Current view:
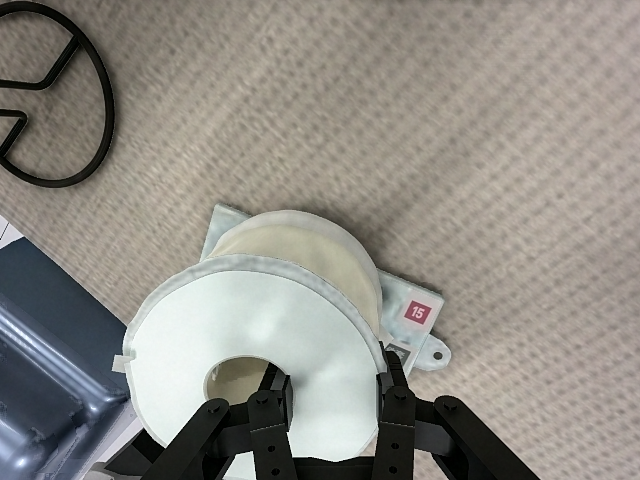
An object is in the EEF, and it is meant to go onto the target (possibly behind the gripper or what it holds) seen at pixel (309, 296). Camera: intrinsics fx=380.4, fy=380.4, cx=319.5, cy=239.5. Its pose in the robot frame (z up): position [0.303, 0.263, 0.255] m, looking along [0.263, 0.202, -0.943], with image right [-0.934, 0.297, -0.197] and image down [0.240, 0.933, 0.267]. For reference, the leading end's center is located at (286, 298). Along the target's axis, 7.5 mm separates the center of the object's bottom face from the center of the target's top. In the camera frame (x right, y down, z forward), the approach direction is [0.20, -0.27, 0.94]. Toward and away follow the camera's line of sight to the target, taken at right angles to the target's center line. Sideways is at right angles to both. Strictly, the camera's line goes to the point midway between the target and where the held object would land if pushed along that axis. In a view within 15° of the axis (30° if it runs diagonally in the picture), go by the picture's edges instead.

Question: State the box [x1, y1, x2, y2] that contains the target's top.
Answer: [189, 203, 449, 387]
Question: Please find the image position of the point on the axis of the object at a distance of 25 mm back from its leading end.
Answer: (278, 314)
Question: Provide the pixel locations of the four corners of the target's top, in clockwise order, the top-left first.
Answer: (213, 203), (449, 298), (402, 387), (189, 295)
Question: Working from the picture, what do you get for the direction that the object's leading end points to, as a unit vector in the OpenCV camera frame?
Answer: [0.13, -0.29, 0.95]
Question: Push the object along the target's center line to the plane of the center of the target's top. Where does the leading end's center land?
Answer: (289, 293)
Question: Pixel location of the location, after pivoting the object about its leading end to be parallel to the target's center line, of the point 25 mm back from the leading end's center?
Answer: (275, 313)
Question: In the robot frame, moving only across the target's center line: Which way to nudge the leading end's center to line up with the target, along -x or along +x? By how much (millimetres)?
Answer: 14 mm -x
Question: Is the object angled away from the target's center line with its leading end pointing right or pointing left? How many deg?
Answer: 4° left
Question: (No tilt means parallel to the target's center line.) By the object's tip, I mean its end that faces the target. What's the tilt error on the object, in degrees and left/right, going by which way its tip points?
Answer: 4° left
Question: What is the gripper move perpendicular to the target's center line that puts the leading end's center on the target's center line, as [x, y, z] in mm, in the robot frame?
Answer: [-14.4, 5.7, 0.0]
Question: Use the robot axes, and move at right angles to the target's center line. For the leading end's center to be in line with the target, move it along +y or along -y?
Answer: +y
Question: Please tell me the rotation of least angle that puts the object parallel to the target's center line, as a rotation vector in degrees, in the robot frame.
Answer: [3, 3, 0]
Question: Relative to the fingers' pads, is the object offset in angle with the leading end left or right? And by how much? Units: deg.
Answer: 6° right
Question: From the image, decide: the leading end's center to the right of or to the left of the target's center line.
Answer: left
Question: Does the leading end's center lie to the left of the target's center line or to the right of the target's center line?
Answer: left
